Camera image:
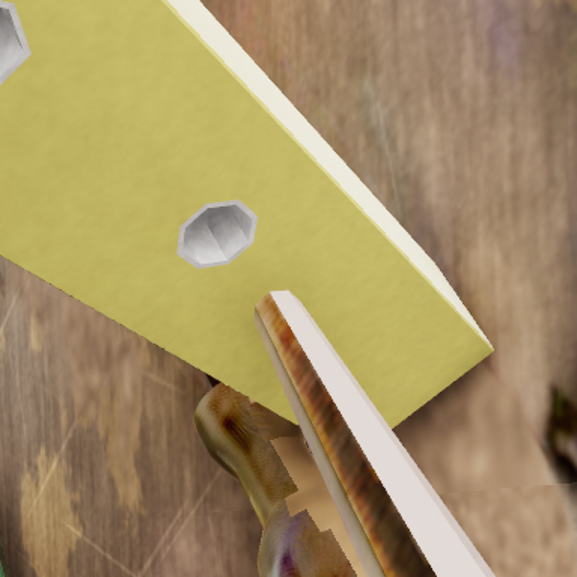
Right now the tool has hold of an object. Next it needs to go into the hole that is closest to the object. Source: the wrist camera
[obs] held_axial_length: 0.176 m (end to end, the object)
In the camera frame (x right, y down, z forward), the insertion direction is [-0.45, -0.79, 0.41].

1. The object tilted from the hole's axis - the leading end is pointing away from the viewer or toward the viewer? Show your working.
Leading end at [276, 311]
30 mm back along its center line: [373, 480]
If it were straight, that would be at [392, 511]
The difference has a component of 29.3 px toward the viewer
At about 4.2 px/mm, that's 29.3 / 4.2 = 7.0 mm
Its rear end leans asin(7.0 / 30) = 13° that way, so its leading end points away from the viewer
So: away

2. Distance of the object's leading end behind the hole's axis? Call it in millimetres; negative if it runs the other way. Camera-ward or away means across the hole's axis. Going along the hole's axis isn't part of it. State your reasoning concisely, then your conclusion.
Leading end at [276, 311], hole at [217, 235]
Gap along the axis ≈ 17.2 mm
Pushed straight in, it lands at [220, 214]
Its miss has a component of 16.6 px toward the viewer
Scale that way ≈ 5.71 px/mm
Offset = 16.6 / 5.71 = 2.9 mm
So: -2.9

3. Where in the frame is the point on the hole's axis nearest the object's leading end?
[272, 331]
